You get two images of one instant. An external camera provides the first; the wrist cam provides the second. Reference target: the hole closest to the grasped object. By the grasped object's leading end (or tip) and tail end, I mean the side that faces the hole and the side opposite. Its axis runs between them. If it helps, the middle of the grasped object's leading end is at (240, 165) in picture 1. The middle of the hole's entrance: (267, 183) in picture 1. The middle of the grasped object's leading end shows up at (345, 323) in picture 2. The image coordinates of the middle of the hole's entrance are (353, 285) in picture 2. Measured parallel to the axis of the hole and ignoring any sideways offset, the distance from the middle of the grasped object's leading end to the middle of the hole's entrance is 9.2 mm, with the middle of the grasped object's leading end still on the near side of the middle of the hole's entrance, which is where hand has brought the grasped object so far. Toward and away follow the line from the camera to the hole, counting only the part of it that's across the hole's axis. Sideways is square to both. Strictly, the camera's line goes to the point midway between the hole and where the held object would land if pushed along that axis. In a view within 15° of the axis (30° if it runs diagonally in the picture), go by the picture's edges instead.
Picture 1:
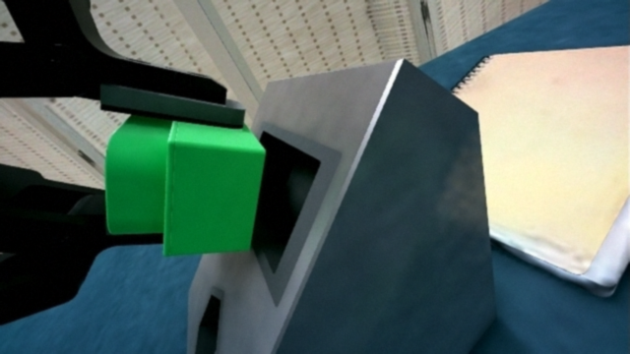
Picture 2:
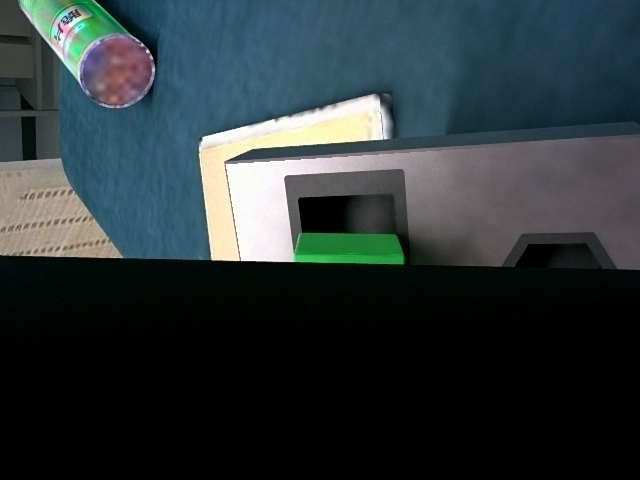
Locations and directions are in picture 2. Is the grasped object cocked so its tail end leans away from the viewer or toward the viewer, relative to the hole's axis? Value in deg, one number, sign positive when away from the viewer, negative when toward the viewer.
-8
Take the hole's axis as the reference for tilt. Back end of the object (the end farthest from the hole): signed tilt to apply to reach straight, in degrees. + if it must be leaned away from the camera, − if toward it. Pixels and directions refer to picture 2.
8°
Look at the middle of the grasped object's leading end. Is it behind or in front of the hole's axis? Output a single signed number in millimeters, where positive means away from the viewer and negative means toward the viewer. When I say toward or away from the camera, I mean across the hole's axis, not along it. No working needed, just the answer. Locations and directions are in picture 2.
9
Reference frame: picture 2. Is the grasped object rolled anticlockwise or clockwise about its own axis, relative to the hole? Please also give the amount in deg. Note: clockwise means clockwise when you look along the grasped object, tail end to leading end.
7 degrees clockwise
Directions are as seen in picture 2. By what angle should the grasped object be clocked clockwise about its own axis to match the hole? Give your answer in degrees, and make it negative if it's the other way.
-7
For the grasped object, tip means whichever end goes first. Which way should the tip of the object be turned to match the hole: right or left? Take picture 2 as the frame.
Right
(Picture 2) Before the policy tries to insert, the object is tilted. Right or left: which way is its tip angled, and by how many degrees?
Left, 11 degrees
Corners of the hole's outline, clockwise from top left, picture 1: (263, 130), (321, 161), (274, 275), (238, 194)
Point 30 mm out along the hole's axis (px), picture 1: (178, 156)
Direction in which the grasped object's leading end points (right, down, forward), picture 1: [0.90, 0.06, 0.44]
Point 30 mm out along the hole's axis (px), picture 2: (331, 324)
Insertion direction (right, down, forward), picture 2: [0.27, -0.31, 0.91]
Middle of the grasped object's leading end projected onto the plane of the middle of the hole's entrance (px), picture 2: (351, 312)
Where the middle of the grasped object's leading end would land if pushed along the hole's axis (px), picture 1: (262, 172)
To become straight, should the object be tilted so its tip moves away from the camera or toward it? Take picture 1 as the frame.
It should be tilted so its tip moves away from the camera.
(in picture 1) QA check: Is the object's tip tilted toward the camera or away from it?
The tip is tilted 2° toward the camera.
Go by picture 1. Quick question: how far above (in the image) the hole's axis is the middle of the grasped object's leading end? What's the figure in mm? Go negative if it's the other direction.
3
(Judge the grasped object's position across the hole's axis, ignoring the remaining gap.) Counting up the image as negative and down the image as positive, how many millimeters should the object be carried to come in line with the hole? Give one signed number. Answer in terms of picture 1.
+3 mm
